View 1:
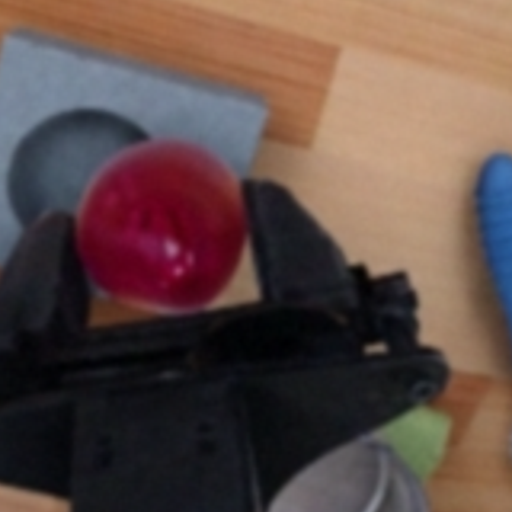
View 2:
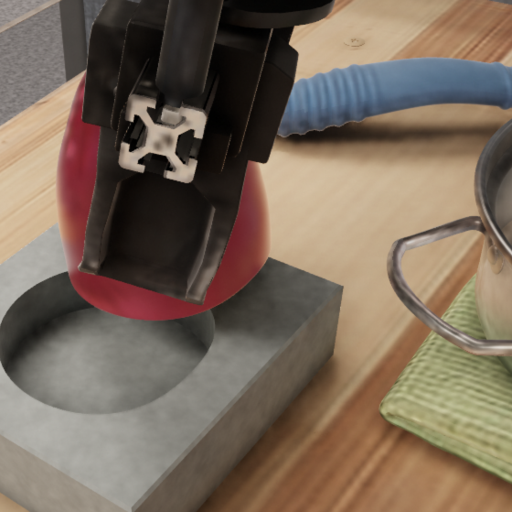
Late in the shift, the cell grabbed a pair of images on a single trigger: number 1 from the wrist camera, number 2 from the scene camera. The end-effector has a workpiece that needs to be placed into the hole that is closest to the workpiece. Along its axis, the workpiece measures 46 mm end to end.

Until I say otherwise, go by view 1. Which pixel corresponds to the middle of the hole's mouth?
(87, 187)
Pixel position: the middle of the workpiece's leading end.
(164, 217)
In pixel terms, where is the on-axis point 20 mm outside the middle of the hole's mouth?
(76, 214)
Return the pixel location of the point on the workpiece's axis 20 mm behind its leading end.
(161, 239)
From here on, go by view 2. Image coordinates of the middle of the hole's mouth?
(105, 333)
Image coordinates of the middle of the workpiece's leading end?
(168, 256)
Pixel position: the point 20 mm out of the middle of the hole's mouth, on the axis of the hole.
(98, 250)
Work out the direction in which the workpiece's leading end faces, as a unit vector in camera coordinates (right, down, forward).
[0.15, 0.76, 0.63]
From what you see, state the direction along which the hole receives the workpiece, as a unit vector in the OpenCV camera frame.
[0.07, 0.73, 0.68]
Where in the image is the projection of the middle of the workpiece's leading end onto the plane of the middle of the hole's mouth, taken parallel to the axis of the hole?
(168, 277)
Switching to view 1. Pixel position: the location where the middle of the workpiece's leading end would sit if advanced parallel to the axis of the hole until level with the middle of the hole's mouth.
(164, 209)
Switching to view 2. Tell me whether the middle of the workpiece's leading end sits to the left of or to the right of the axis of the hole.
Right
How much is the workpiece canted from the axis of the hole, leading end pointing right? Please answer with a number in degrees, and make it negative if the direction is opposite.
5
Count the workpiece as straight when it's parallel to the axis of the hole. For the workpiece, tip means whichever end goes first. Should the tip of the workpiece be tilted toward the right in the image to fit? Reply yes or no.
no
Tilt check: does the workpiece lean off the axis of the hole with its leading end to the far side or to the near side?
Near side
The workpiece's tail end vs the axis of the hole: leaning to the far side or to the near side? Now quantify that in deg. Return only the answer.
3 degrees to the far side
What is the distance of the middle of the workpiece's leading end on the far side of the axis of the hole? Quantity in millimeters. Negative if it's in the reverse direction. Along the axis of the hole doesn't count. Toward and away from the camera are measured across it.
16.4
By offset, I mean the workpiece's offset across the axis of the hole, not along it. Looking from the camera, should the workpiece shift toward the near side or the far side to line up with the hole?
Near side
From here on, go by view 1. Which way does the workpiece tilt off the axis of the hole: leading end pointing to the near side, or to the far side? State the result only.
Far side
